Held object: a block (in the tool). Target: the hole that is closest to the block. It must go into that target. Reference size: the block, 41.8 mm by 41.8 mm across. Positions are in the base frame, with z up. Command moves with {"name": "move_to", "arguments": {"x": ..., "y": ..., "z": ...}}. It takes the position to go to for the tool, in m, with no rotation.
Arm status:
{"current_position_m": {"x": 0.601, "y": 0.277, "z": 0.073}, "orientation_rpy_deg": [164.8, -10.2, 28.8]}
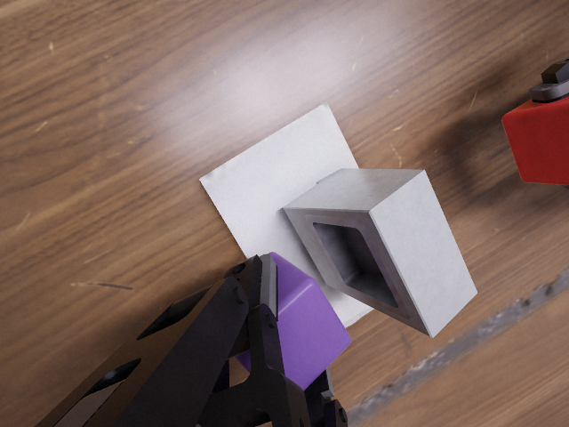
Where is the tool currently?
{"x": 0.601, "y": 0.277, "z": 0.073}
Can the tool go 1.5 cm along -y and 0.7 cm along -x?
{"name": "move_to", "arguments": {"x": 0.594, "y": 0.262, "z": 0.073}}
